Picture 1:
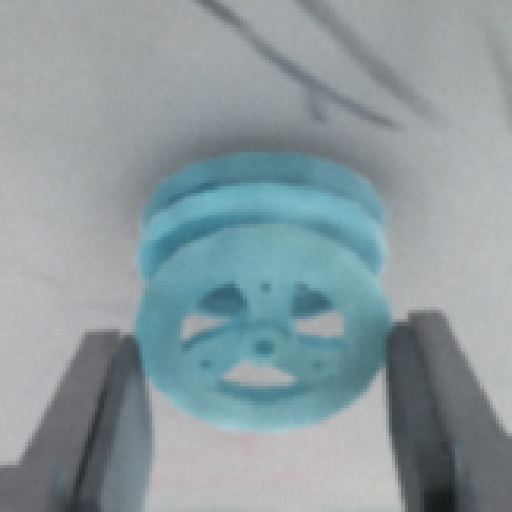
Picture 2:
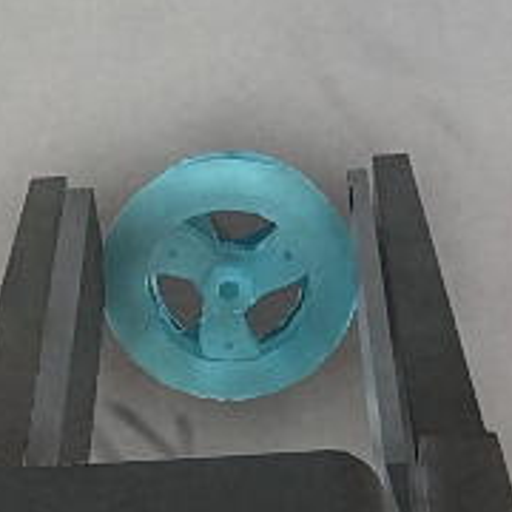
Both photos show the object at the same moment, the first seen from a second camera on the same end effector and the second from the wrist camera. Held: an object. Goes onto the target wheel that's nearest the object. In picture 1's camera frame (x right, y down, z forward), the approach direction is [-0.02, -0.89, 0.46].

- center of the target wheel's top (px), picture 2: [230, 275]
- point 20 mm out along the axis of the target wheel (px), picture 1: [265, 431]
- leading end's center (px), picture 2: [229, 271]
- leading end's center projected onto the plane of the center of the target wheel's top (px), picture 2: [230, 271]
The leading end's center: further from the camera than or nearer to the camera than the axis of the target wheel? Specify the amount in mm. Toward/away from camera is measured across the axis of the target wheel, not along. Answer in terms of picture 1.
further, 0.5 mm
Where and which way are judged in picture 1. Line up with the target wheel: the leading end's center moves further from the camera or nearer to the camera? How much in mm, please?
nearer, 0.5 mm
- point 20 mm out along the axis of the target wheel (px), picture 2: [226, 279]
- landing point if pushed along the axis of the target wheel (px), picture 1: [262, 278]
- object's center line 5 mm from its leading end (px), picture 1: [263, 347]
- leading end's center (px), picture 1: [263, 320]
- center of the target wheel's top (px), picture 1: [262, 276]
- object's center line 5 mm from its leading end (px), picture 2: [228, 290]
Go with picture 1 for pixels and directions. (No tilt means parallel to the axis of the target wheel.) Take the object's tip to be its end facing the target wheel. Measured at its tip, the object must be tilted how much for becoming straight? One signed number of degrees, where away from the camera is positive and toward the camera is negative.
-25°
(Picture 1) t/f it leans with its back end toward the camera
true
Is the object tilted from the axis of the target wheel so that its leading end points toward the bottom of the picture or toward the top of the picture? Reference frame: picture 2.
up
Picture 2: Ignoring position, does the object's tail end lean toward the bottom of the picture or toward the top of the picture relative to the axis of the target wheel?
down
